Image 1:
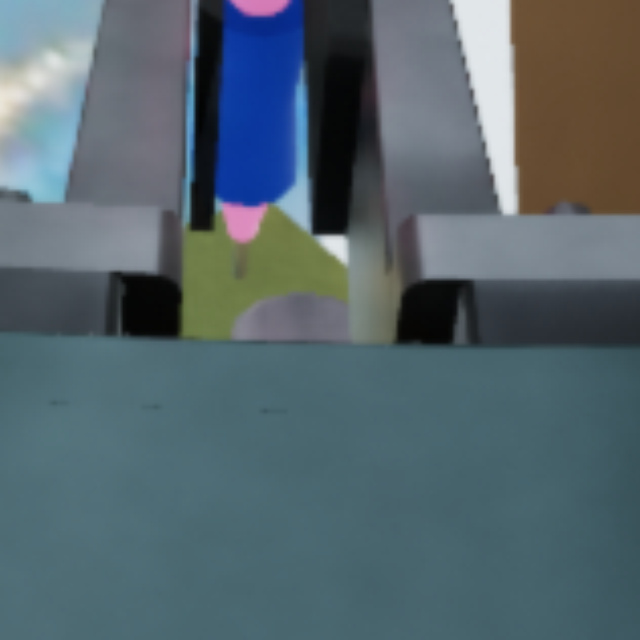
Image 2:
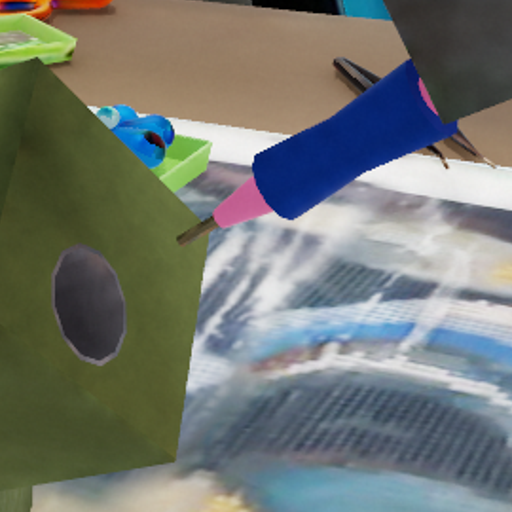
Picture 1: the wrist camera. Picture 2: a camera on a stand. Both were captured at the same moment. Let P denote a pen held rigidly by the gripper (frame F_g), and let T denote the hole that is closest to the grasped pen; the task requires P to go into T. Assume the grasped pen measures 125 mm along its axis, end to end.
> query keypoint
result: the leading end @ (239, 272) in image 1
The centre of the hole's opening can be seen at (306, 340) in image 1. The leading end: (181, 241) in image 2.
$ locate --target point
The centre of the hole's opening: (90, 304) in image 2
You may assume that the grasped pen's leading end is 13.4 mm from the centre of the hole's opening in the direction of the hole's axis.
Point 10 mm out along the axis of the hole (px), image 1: (312, 277)
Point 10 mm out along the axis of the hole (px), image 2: (145, 291)
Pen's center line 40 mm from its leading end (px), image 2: (396, 117)
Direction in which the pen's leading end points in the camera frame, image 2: [-0.75, 0.43, 0.50]
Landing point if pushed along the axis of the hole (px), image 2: (108, 259)
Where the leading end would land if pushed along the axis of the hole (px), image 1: (233, 358)

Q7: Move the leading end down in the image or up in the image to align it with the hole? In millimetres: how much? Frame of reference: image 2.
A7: Down, 5.9 mm

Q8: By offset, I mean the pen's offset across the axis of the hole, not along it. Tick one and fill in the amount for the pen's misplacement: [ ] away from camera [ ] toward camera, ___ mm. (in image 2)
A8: Away from camera, 7.5 mm

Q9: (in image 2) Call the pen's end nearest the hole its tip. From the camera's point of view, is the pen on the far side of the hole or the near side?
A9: The far side

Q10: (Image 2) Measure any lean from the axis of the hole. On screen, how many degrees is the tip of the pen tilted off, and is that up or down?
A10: 12.9°, down

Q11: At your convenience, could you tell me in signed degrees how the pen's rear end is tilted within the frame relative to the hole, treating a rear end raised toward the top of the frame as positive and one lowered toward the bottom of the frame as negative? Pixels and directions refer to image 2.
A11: +12.9°

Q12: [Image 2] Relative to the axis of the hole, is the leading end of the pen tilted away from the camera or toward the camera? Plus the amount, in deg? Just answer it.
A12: Away, 3.2 degrees

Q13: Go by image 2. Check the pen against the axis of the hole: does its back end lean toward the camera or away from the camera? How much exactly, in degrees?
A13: Toward, 3.2 degrees

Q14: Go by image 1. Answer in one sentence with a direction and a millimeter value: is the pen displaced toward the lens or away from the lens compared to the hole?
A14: It is displaced 4.2 mm toward the lens.
